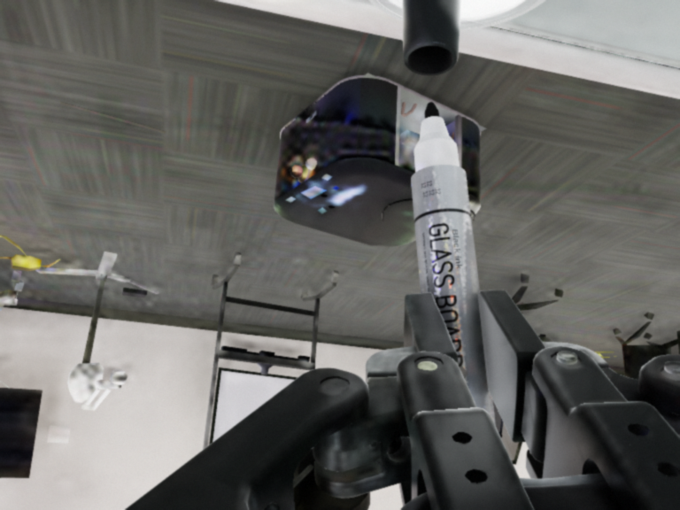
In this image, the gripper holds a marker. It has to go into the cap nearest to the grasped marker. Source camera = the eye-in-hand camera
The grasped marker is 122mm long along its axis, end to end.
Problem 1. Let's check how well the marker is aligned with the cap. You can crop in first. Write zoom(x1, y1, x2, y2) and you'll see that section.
zoom(350, 0, 520, 170)
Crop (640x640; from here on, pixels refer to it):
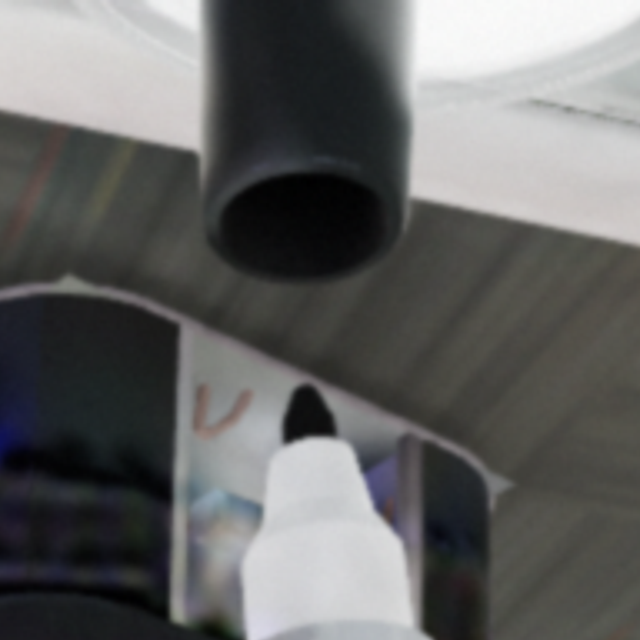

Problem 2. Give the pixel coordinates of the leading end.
(304, 386)

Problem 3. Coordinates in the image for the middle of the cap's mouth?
(304, 226)

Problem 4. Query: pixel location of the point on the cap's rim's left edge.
(218, 228)

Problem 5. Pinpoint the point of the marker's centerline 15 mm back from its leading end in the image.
(321, 557)

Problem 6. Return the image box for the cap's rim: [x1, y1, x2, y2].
[218, 171, 390, 277]

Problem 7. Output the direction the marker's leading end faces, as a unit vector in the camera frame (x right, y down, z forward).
[-0.05, -0.95, 0.32]

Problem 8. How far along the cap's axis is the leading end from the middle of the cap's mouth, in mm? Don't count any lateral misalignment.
11.6 mm

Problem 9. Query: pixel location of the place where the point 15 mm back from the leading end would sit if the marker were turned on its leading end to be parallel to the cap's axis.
(301, 555)

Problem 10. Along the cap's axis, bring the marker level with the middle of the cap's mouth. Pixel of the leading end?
(306, 263)

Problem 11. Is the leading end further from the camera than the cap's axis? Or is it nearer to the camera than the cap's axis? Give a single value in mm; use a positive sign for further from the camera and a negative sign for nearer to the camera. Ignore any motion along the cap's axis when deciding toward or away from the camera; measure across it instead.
4.7

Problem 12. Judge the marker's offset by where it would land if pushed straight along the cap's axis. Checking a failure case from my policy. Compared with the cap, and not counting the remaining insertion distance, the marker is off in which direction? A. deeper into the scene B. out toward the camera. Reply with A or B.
A

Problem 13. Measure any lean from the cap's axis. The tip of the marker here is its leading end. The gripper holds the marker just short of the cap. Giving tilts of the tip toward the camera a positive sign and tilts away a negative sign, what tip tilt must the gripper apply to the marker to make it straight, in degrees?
-2.0°

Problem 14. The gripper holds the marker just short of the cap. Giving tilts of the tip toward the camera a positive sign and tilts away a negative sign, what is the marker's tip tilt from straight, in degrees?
+2.0°

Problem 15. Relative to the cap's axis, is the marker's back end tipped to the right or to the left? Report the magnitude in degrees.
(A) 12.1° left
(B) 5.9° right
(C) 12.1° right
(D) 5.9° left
B

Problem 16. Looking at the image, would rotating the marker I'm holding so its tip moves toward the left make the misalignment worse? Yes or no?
Yes
